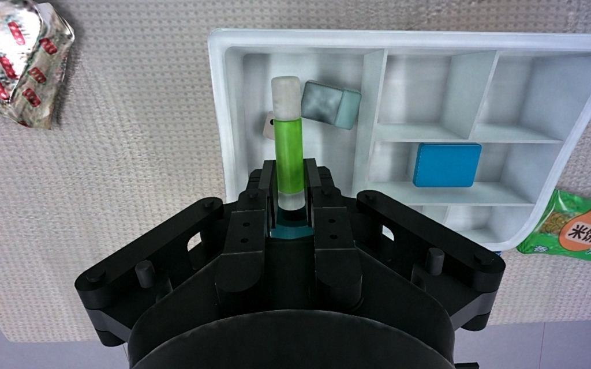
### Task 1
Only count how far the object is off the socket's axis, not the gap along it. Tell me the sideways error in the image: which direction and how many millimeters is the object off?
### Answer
Left, 1.8 mm

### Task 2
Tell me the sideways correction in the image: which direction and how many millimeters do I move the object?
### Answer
Right, 1.8 mm

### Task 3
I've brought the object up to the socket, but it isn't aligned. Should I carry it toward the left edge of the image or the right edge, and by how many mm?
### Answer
The right edge, 1.8 mm

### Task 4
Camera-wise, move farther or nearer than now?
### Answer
Nearer

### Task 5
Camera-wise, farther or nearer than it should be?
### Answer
Farther

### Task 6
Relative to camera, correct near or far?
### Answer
Near
